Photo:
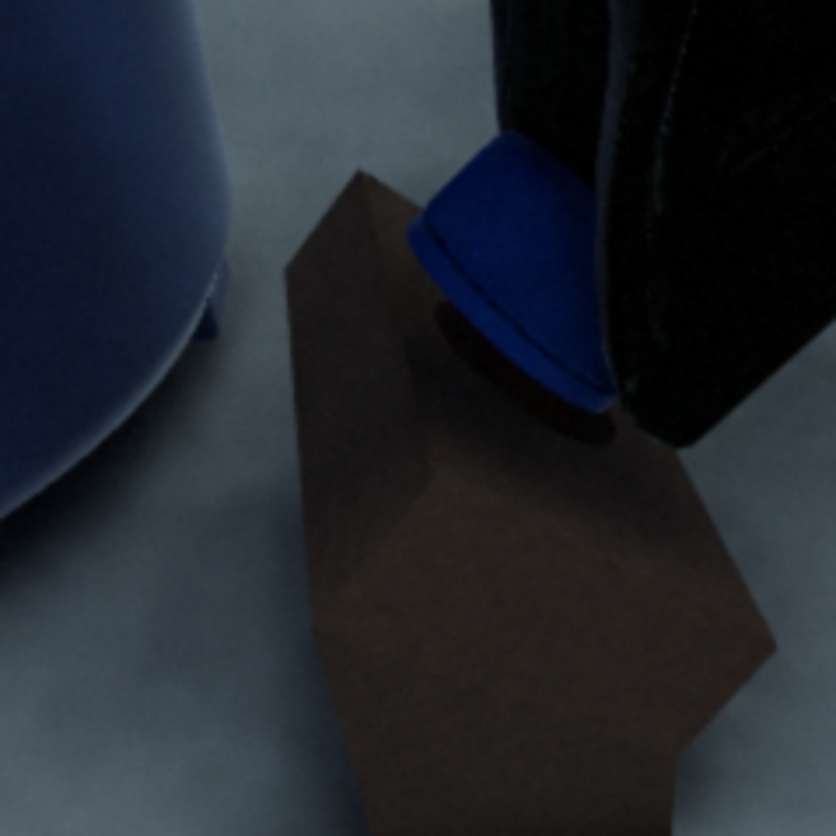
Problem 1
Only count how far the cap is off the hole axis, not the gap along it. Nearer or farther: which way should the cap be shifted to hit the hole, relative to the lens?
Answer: Farther
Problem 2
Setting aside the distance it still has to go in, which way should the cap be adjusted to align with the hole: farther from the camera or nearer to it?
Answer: Farther
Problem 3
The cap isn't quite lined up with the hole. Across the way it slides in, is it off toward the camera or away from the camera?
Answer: toward
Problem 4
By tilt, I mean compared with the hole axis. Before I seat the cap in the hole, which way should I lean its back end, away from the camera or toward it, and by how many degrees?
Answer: Toward the camera, by 4 degrees.
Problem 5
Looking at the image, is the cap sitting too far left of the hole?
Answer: Yes
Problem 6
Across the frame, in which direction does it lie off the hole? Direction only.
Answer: left
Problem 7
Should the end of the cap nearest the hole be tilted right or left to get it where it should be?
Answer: right
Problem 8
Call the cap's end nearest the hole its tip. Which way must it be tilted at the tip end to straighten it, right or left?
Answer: right
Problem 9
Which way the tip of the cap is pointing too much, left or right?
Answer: It points too much to the left.
